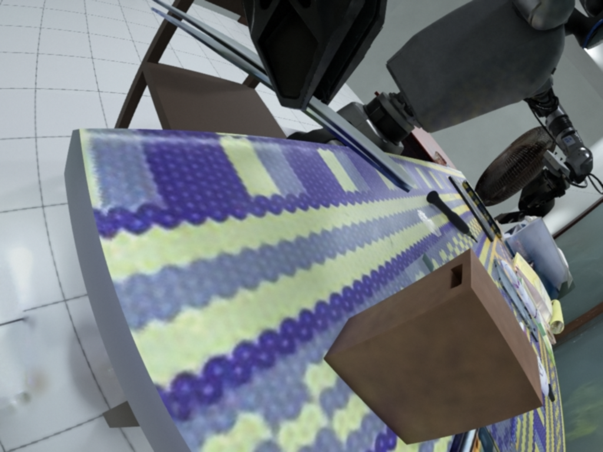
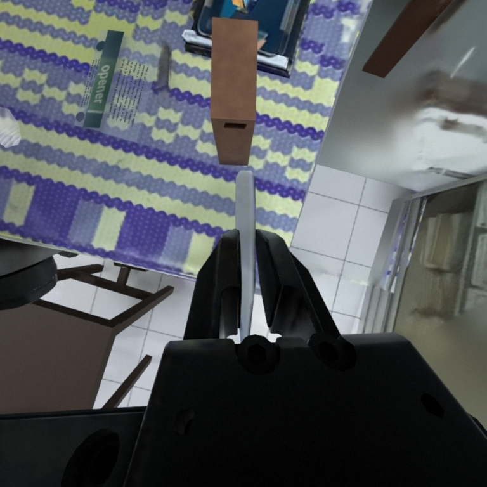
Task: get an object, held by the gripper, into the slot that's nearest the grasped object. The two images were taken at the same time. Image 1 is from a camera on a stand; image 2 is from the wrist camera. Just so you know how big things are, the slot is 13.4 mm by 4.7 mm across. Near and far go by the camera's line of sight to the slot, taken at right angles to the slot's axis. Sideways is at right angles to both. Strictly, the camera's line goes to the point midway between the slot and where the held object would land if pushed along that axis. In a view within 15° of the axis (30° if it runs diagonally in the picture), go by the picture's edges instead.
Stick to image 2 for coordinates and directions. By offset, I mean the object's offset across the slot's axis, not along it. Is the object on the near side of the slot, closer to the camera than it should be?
Yes
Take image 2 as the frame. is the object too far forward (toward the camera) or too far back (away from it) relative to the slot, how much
too far forward, 6.9 mm
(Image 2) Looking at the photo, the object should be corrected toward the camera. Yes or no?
No
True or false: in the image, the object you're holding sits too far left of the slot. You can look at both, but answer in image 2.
False
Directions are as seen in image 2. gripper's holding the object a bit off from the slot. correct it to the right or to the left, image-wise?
to the left
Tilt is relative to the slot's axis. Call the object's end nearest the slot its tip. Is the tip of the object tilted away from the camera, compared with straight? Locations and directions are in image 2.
No
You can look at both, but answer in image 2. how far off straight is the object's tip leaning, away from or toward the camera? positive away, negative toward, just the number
-9.5°
